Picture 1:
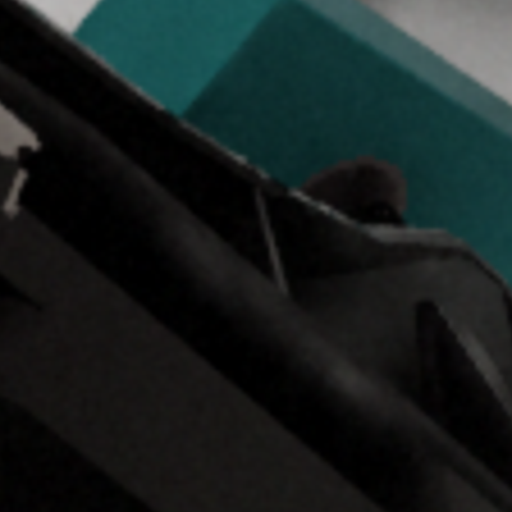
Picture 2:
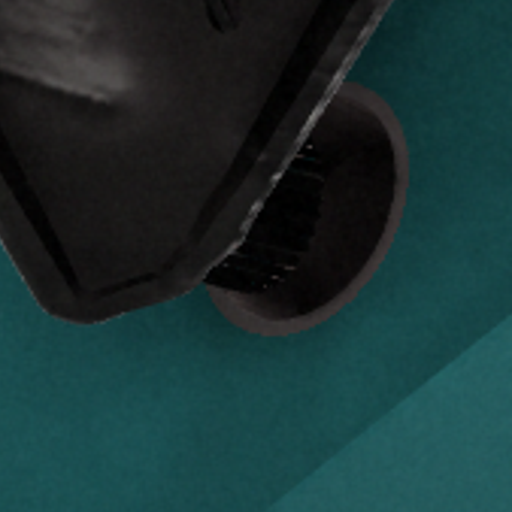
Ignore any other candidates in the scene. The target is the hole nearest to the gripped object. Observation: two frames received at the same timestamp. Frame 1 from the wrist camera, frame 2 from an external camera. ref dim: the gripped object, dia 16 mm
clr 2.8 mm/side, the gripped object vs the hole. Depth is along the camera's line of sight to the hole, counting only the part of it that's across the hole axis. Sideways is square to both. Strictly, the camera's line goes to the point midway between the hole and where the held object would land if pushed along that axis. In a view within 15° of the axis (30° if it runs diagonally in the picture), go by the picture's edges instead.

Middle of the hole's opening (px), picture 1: (334, 226)
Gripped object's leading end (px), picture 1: (347, 240)
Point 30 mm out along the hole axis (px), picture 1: (454, 382)
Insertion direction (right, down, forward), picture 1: [-0.48, -0.50, 0.72]
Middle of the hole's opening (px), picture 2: (301, 205)
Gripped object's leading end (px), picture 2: (271, 208)
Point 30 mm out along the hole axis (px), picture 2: (53, 88)
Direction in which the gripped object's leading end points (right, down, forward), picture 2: [0.66, 0.25, 0.71]
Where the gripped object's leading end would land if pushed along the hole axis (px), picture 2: (285, 215)
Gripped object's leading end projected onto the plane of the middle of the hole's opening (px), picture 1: (341, 232)
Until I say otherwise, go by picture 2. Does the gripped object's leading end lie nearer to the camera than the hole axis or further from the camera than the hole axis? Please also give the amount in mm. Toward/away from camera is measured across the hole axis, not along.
1.3 mm further
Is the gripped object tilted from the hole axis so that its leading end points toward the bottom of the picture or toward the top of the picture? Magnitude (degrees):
8.7° up
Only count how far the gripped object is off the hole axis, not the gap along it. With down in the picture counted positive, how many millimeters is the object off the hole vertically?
1.4 mm
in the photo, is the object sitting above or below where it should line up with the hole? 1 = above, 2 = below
2
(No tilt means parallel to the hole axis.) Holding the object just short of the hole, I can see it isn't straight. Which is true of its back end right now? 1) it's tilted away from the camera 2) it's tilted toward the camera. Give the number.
1
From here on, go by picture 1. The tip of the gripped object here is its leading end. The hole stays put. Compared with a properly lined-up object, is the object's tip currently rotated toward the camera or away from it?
The tip is rotated 11.2° toward the camera.
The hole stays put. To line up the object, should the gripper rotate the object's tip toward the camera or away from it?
Rotate the tip 11.2° away from the camera.
